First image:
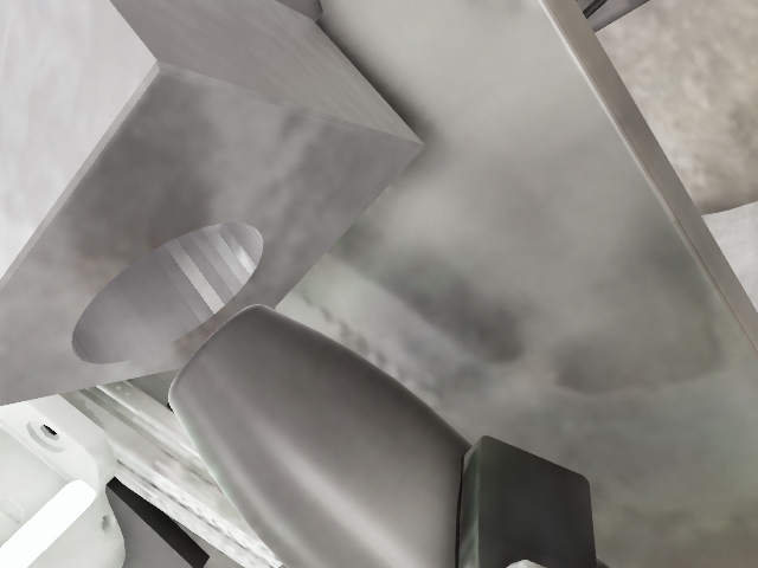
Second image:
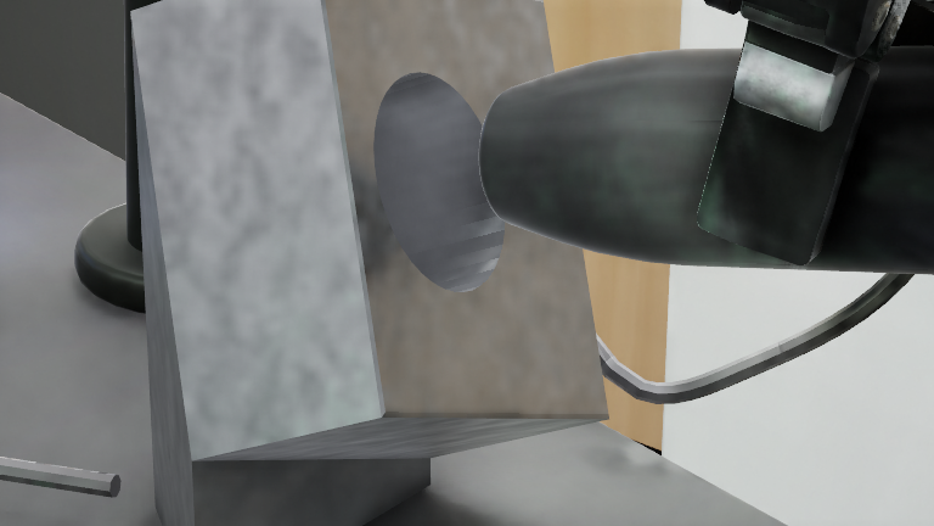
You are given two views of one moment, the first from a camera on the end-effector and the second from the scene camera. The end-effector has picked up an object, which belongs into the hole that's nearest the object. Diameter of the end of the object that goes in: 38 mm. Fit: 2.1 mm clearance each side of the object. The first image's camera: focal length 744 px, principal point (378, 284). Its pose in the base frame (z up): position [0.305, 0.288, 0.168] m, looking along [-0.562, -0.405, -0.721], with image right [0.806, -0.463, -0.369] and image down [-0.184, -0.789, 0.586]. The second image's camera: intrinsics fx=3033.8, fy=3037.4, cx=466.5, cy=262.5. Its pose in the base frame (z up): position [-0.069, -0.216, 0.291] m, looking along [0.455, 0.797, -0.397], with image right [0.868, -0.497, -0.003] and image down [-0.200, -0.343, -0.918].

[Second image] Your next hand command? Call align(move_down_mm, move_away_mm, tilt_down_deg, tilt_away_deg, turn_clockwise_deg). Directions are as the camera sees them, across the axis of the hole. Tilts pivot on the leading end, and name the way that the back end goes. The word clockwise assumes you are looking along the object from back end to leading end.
align(1.4, -1.8, -14, -2, 0)

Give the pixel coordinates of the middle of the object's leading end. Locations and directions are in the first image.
(212, 348)

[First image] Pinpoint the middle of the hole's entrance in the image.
(174, 296)

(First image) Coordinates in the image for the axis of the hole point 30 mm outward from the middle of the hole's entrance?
(259, 416)

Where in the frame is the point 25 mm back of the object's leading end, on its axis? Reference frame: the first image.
(309, 437)

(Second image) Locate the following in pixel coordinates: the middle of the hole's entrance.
(441, 181)

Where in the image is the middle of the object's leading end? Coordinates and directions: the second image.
(507, 155)

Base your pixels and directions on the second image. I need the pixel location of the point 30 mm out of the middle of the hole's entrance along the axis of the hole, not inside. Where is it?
(574, 144)

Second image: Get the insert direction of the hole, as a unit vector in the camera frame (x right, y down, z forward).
[-0.81, 0.21, 0.54]

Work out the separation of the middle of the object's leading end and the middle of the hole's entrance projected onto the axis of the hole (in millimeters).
14.4

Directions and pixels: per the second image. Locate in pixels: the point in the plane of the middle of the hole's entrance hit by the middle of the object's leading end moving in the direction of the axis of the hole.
(444, 173)

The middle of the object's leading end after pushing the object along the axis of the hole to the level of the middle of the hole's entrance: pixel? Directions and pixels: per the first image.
(171, 291)
